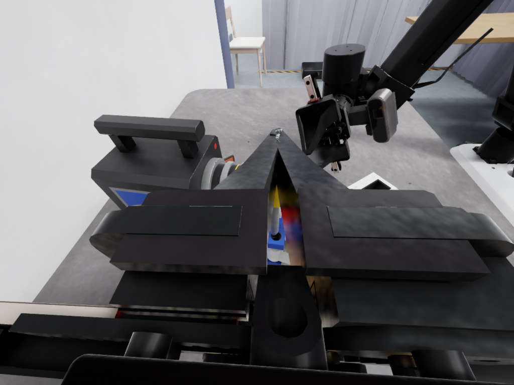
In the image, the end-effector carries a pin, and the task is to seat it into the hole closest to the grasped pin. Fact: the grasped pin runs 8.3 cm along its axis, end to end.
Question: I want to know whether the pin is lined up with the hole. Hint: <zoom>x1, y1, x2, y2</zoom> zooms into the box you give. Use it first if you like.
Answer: <zoom>230, 190, 330, 290</zoom>
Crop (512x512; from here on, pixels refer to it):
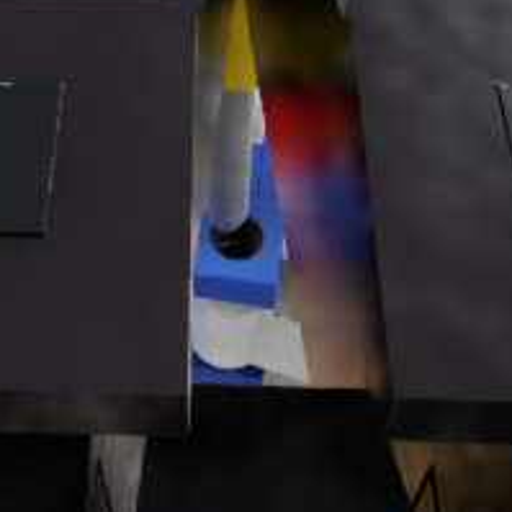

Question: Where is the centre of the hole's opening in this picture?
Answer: (236, 236)

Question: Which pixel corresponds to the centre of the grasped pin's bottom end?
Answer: (226, 222)

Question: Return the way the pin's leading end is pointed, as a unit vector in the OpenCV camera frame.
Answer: [0.06, 0.61, 0.79]

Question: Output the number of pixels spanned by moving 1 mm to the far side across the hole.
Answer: 5.2

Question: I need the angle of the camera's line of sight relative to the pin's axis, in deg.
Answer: 26

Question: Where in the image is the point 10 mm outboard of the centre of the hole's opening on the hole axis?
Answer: (238, 207)

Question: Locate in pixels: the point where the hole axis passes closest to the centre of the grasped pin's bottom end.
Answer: (237, 221)

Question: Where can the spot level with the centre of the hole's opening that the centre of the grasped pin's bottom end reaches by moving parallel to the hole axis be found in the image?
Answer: (226, 237)

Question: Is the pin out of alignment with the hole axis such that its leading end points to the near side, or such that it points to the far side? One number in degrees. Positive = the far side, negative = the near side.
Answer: 3

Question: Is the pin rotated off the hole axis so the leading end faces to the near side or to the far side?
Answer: Far side

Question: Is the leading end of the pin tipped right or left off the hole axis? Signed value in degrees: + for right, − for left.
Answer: 1

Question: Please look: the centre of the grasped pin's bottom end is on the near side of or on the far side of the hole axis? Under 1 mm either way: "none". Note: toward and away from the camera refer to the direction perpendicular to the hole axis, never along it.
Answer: none

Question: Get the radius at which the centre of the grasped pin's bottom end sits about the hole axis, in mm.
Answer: 2
